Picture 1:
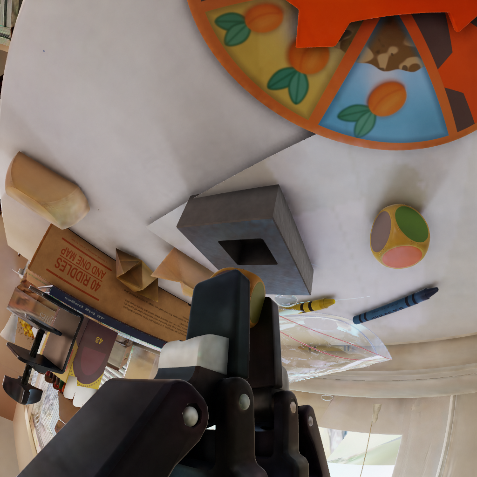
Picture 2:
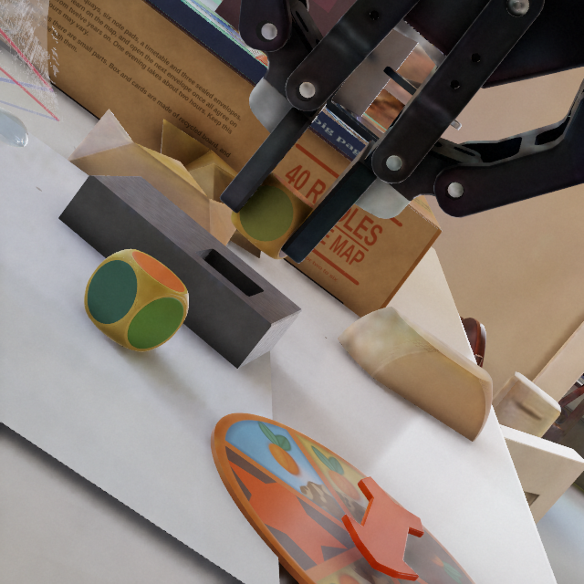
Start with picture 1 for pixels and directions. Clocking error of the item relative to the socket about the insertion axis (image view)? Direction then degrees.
CW 6 deg
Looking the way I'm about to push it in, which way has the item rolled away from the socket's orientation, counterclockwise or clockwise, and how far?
Clockwise, 6°.
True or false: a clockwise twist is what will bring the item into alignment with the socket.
False
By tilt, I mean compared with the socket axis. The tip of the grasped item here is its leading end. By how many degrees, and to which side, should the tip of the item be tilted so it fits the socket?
4° to the left
